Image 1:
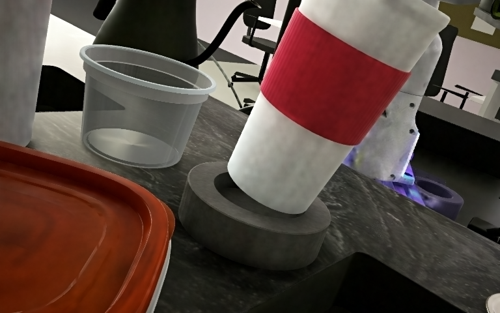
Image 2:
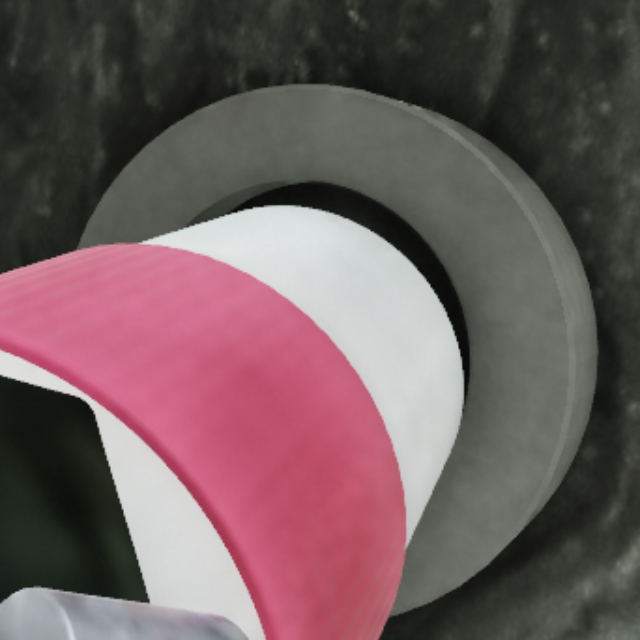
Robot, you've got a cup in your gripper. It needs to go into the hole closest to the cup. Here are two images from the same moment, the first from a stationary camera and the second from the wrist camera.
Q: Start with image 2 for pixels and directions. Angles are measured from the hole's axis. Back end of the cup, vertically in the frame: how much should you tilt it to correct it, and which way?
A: 11°, up
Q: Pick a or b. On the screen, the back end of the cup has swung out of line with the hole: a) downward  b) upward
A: a
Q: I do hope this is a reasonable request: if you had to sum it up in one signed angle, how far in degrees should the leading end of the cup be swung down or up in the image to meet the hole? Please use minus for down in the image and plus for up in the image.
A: -11°
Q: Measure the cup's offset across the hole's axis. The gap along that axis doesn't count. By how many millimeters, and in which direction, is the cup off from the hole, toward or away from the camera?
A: 2 mm toward the camera
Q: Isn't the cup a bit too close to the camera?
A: Yes
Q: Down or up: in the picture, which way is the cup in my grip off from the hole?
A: down
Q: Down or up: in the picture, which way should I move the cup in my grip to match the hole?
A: up
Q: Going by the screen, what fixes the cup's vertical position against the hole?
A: Bring it higher
